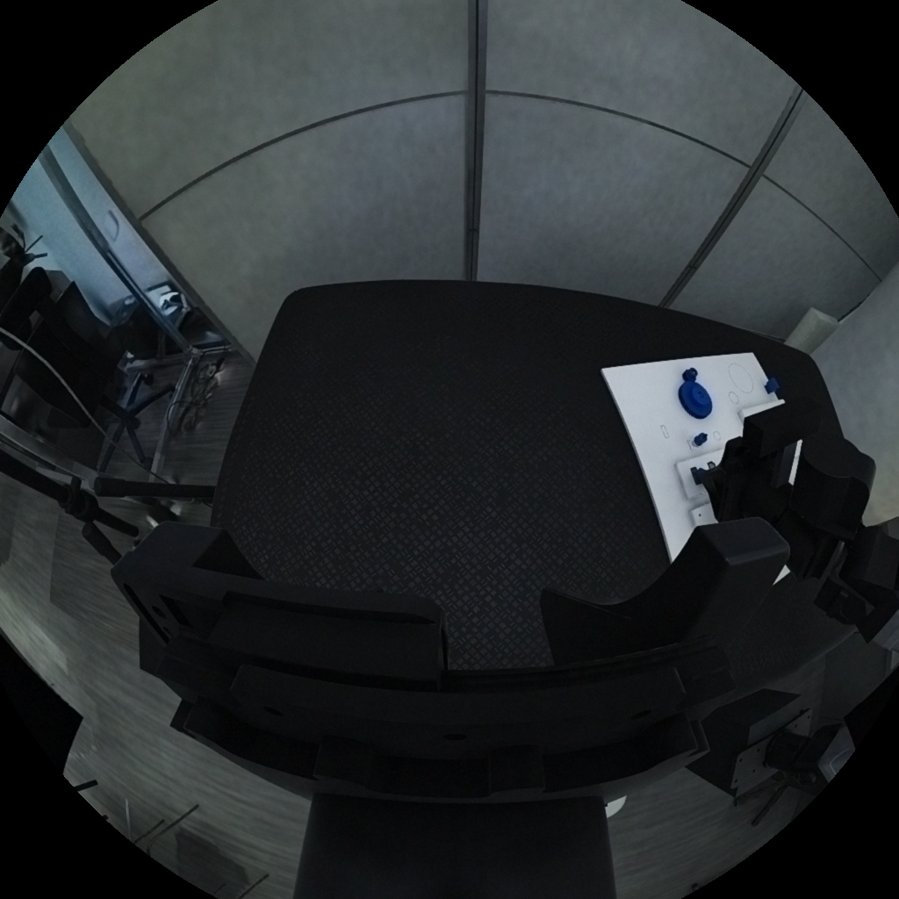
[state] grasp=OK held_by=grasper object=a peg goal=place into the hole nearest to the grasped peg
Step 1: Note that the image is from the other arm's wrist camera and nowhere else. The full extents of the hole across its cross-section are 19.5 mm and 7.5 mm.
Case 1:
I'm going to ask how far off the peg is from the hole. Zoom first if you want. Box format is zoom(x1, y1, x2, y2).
zoom(660, 440, 760, 540)
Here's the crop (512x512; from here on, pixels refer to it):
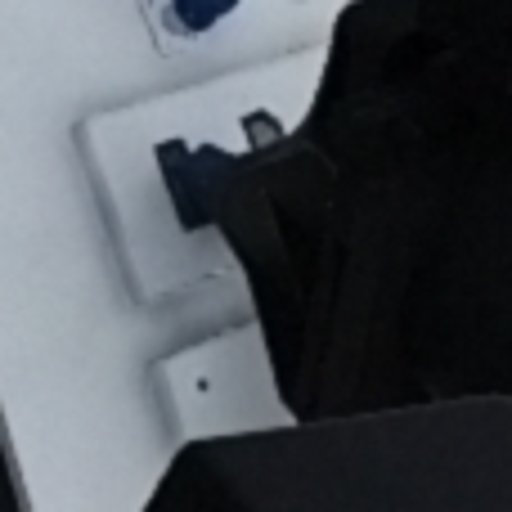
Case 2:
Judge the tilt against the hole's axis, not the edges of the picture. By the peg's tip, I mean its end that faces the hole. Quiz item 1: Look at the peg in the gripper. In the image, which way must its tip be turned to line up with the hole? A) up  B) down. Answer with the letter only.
B
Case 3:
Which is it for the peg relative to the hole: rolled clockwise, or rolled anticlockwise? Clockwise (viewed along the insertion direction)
Anticlockwise
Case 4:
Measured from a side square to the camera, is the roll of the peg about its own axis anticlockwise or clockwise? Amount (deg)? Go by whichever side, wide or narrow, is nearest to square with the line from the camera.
35° anticlockwise
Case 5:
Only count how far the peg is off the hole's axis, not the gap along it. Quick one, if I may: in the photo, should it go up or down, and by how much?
Up, 2.2 mm
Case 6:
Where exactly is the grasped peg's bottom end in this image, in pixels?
(193, 187)
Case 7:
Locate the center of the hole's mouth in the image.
(183, 184)
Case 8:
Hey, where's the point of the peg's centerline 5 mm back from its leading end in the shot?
(202, 187)
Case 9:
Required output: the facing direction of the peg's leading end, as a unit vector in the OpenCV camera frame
[0.18, 0.10, 0.98]
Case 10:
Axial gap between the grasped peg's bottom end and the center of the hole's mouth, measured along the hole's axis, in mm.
3.3 mm
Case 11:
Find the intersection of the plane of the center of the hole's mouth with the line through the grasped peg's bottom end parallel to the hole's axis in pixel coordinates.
(186, 191)
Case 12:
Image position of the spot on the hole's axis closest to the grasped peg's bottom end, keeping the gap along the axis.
(190, 179)
